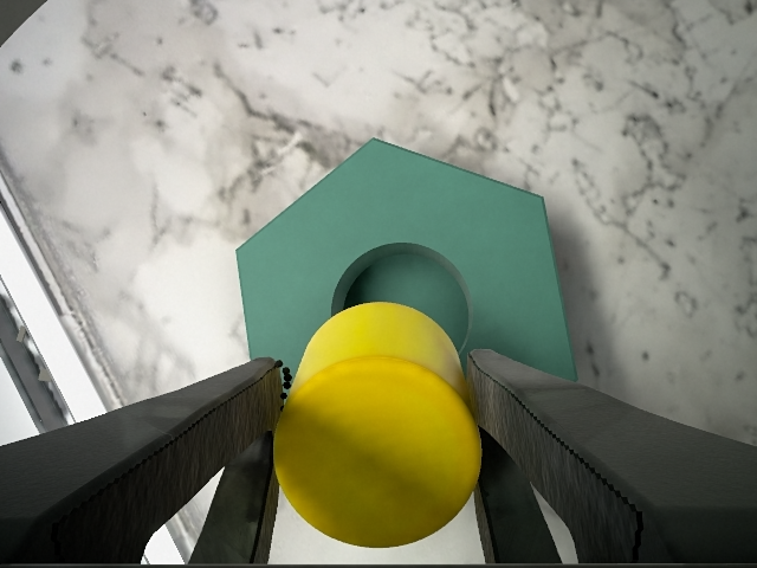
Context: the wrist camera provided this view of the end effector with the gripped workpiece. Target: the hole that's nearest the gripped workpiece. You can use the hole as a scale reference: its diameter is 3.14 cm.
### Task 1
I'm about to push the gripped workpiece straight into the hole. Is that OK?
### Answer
No. Tilt the gripped workpiece's back end 3 degrees left and 20 degrees up in the image, pivoting on its lower end. Move the gripped workpiece 3 mm right and 14 mm up in the image. Then push it straight in.
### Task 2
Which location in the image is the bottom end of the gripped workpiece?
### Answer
(380, 378)
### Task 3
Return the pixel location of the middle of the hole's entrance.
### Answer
(401, 312)
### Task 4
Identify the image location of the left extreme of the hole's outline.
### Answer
(330, 313)
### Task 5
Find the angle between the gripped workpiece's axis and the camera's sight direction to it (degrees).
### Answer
22
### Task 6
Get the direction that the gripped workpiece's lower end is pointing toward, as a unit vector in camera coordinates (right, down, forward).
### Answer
[0.02, -0.24, 0.97]
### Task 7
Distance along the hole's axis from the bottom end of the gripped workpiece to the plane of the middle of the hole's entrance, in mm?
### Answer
Unclear when looking along the axis: about 13 to 29 mm. A side view would settle it.
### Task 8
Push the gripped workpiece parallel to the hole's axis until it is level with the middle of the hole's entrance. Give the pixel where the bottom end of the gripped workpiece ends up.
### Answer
(389, 374)
